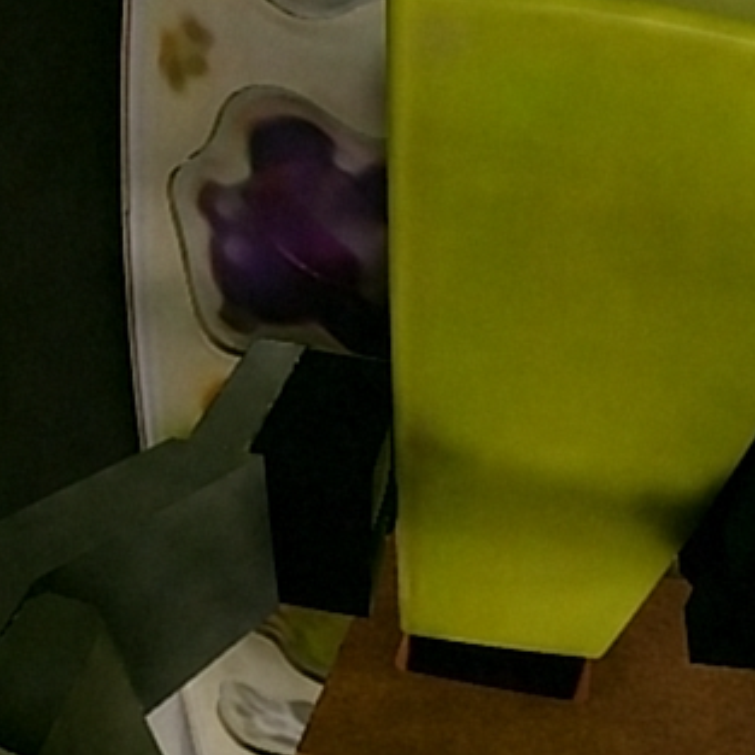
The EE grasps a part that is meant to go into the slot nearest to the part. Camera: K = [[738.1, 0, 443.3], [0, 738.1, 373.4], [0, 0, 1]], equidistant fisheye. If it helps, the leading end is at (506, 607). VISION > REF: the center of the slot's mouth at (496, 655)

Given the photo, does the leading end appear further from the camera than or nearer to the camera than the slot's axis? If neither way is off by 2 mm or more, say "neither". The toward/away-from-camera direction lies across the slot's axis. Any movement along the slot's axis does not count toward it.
neither
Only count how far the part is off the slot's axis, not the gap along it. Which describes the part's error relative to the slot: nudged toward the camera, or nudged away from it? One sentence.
It's nudged toward the camera.
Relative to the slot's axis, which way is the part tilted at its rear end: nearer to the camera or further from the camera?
Nearer
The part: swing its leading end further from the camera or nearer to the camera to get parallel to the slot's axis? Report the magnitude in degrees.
Nearer, 26°
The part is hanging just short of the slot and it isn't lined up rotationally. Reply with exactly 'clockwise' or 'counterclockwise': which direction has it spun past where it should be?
counterclockwise
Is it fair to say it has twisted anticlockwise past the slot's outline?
Yes
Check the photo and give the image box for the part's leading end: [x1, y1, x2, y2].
[398, 553, 606, 661]
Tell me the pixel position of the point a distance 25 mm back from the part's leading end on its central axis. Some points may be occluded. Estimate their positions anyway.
(530, 531)
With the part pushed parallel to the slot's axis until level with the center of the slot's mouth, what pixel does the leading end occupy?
(495, 662)
